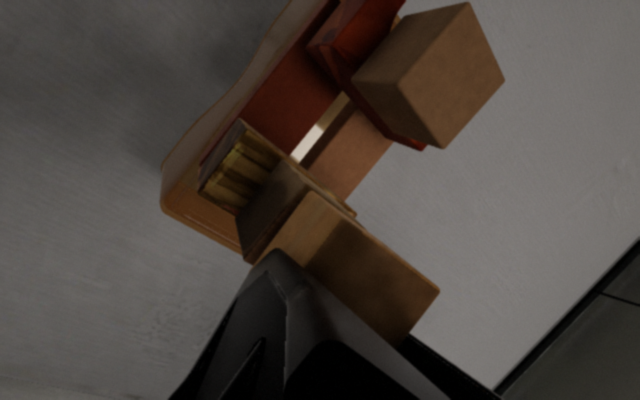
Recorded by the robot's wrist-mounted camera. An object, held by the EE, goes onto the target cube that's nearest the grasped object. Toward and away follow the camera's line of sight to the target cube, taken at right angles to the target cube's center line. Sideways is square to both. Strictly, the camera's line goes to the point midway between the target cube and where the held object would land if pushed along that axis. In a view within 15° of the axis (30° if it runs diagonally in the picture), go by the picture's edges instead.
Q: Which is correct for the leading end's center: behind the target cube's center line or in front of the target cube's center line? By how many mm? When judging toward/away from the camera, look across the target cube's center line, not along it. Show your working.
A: Leading end at (318, 257), target cube at (310, 246)
Gap along the axis ≈ 6.3 mm
Pushed straight on, it lands at (311, 246)
Its miss has a component of 1.2 px away from the viewer
Scale that way ≈ 2.65 px/mm
Offset = 1.2 / 2.65 = 0.5 mm
Answer: behind, 0.5 mm

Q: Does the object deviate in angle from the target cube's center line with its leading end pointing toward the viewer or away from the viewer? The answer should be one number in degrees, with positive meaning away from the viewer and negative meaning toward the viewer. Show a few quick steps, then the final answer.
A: If it were straight, the object would be seen about 39° from end-on
It's seen about 27° from end-on
Its back end leans 39 - 27 = 12° toward the viewer, so its leading end points away from the viewer
Answer: 12

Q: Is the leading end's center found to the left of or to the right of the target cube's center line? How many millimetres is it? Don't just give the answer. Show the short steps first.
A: Leading end at (318, 257), target cube at (310, 246)
Gap along the axis ≈ 6.3 mm
Pushed straight on, it lands at (311, 246)
Its miss has a component of 1.2 px to the right
Scale that way ≈ 3.28 px/mm
Offset = 1.2 / 3.28 = 0.4 mm
Answer: right, 0.4 mm

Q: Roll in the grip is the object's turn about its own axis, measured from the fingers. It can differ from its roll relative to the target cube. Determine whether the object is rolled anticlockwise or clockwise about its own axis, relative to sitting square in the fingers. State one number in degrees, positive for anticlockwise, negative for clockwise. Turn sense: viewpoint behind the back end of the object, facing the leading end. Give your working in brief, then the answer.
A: Across its leading end, its midline runs from (288, 297) to (349, 217)
Square in the fingers, that would run from (289, 297) to (348, 217)
So it's rolled about 1° clockwise
Answer: -1

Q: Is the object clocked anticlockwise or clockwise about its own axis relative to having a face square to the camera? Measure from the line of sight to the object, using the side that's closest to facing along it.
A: anticlockwise
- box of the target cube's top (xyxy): [241, 182, 370, 298]
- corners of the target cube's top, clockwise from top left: (306, 182), (370, 232), (313, 298), (241, 262)
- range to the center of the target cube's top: 9.3 cm
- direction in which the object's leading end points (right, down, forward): [-0.23, -0.21, 0.95]
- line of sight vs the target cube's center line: 36°
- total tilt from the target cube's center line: 12°
